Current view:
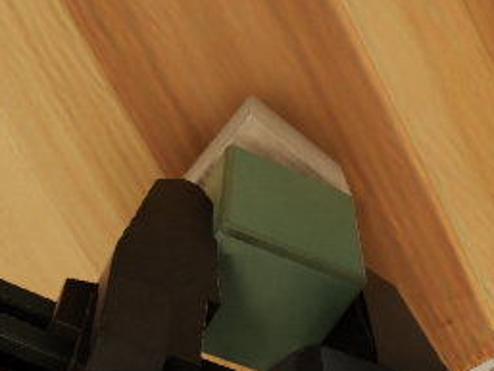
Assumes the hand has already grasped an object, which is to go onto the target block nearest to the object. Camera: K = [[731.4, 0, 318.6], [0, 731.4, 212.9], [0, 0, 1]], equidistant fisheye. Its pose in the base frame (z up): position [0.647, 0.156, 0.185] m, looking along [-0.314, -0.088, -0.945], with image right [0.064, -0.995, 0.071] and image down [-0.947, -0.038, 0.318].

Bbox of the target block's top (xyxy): [166, 114, 354, 293]

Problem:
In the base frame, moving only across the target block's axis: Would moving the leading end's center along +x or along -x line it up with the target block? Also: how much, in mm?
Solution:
+x, 0.4 mm

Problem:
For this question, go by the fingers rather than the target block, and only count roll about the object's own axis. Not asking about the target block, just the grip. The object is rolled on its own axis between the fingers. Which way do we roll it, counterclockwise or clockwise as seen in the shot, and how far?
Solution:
Clockwise, 2°
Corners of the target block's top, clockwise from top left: (249, 114), (354, 199), (271, 293), (166, 214)
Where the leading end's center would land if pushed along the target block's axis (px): (260, 208)

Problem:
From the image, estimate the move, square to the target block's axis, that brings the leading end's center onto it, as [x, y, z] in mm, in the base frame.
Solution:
[0.4, 0.1, 0.0]

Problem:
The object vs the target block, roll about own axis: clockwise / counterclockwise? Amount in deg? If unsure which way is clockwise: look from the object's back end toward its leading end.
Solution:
Counterclockwise, 13°

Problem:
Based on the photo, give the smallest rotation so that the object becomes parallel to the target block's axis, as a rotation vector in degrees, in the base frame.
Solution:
[-1, 16, 0]

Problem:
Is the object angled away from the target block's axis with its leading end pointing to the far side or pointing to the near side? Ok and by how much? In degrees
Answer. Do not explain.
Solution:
Near side, 16°

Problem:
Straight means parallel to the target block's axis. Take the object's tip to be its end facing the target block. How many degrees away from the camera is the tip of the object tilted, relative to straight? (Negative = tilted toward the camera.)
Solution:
-16°
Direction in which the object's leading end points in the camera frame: [-0.06, -0.57, 0.82]

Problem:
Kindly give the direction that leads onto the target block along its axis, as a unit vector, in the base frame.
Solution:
[0.00, 0.00, -1.00]

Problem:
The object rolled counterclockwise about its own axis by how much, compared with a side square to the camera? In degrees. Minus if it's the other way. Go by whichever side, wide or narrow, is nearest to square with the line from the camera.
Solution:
-26
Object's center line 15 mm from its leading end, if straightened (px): (260, 246)
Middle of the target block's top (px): (260, 207)
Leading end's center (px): (260, 221)
